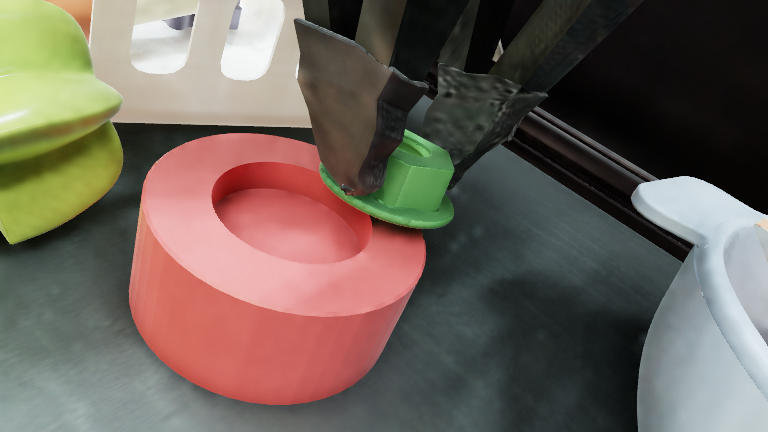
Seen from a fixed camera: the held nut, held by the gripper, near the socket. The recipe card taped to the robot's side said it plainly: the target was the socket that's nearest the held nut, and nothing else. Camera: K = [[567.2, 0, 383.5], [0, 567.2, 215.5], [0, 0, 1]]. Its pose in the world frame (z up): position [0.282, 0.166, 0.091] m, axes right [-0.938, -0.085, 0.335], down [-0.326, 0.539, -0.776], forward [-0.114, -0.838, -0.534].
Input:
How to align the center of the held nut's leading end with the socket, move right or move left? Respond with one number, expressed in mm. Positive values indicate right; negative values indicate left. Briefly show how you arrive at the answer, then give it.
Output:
Bottom at (385, 192), socket at (295, 208)
Gap along the axis ≈ 2.9 mm
Pushed straight in, it lands at (381, 201)
Its miss has a component of 78.6 px right
Scale that way ≈ 4.32 px/mm
Offset = 78.6 / 4.32 = 18.2 mm
Final answer: -18.2

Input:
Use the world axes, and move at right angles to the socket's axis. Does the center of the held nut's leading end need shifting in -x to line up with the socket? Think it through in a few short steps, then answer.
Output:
Move right ≈ -18.2 mm, along [-1.00, 0.04, 0.00]
Move away from the camera ≈ -15.4 mm, along [-0.04, -1.00, 0.00]
x: -18.2 × -1.0 + -15.4 × -0.04 = 18.8 mm
Final answer: No

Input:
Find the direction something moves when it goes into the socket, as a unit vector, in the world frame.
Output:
[0.00, 0.00, -1.00]

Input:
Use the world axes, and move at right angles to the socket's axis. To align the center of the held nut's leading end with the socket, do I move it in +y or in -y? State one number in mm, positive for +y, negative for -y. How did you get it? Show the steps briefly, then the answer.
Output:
Move right ≈ -18.2 mm, along [-1.00, 0.04, 0.00]
Move away from the camera ≈ -15.4 mm, along [-0.04, -1.00, 0.00]
y: -18.2 × 0.04 + -15.4 × -1.0 = 14.7 mm
Final answer: 14.7

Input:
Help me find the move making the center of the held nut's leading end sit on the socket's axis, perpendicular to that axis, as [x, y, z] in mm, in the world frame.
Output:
[18.8, 14.6, 0.0]

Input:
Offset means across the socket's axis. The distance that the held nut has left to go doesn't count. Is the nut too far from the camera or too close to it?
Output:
Too far from the camera, by 15.4 mm.

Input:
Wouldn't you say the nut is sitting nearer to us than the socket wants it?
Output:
No

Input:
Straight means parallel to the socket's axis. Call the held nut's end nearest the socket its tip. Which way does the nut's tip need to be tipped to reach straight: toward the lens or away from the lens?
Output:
Away from the lens, by 9°.

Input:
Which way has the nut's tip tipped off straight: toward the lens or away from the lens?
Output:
Toward the lens, by 9°.

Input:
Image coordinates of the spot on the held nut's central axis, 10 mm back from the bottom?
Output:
(400, 155)

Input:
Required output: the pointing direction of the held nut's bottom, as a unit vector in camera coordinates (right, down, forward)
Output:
[-0.35, 0.85, 0.40]

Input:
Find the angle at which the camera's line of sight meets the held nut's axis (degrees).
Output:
69 degrees

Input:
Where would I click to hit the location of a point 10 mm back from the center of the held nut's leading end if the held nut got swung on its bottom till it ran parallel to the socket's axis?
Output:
(400, 158)

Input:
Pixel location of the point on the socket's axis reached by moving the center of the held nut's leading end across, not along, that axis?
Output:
(298, 197)

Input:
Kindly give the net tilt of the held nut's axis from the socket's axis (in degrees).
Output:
9 degrees
